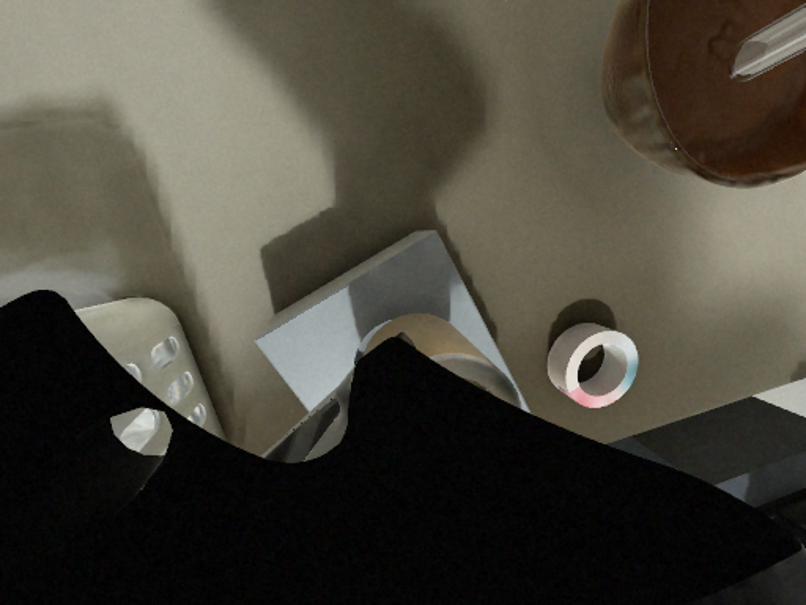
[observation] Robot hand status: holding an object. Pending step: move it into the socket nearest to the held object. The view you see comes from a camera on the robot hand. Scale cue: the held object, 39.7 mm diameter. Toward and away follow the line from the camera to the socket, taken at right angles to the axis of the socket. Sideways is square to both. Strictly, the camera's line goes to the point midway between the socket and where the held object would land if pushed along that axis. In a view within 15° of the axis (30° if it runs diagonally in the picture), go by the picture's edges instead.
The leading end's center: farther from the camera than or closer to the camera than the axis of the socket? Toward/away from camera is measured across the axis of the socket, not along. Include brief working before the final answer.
Leading end at (416,366), socket at (403,365)
Gap along the axis ≈ 17.8 mm
Pushed straight in, it lands at (407,349)
Its miss has a component of 12.4 px closer to the camera
Scale that way ≈ 2.2 px/mm
Offset = 12.4 / 2.2 = 5.6 mm
So: closer
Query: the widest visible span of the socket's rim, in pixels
98 px
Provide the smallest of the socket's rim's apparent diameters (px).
90 px
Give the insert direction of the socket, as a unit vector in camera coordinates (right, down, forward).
[-0.18, -0.21, 0.96]
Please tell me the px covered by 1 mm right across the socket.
2.4
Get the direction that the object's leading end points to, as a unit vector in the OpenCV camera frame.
[-0.15, -0.21, 0.97]
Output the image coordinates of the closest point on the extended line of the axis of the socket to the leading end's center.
(412,384)
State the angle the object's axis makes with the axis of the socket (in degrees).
2°
